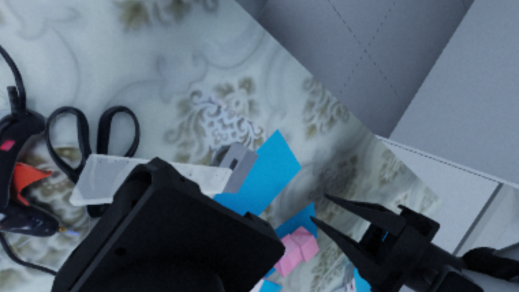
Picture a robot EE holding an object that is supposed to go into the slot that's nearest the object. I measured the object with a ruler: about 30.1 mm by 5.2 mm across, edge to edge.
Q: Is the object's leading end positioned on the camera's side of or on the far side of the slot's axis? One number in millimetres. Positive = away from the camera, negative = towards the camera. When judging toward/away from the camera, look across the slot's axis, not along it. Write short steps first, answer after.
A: Leading end at (225, 180), slot at (229, 171)
Gap along the axis ≈ 2.4 mm
Pushed straight in, it lands at (226, 181)
Its miss has a component of 1.7 px away from the camera
Scale that way ≈ 0.77 px/mm
Offset = 1.7 / 0.77 = 2.2 mm
Answer: 2.2
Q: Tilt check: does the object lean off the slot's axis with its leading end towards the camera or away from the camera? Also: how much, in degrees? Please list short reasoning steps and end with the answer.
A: If it were straight, the object would be seen about 27° from end-on
It's seen about 24° from end-on
Its rear end leans 27 - 24 = 3° towards the camera, so its leading end points away from the camera
Answer: away, 3 deg
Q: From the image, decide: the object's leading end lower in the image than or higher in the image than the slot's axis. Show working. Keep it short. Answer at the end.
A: Leading end at (225, 180), slot at (229, 171)
Gap along the axis ≈ 2.4 mm
Pushed straight in, it lands at (226, 181)
Its miss has a component of 10.3 px down in the image
Scale that way ≈ 0.87 px/mm
Offset = 10.3 / 0.87 = 11.8 mm
Answer: lower
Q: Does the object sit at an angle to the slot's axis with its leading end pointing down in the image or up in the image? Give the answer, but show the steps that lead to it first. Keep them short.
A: Leading end at (225, 180)
50 mm back along its center line: (204, 180)
If it were straight, that would be at (202, 177)
The difference has a component of 2.5 px down in the image
At about 1.01 px/mm, that's 2.5 / 1.01 = 2.5 mm
Its rear end leans asin(2.5 / 50) = 3° that way, so its leading end points up in the image
Answer: up
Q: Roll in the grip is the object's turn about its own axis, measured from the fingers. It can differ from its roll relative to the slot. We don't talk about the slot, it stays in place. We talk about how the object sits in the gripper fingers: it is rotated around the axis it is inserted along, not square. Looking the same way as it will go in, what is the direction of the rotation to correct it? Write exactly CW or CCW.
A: CW
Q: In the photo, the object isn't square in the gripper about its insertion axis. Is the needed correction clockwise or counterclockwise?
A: Clockwise
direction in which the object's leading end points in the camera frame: [0.46, 0.15, 0.87]
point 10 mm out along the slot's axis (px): (225, 170)
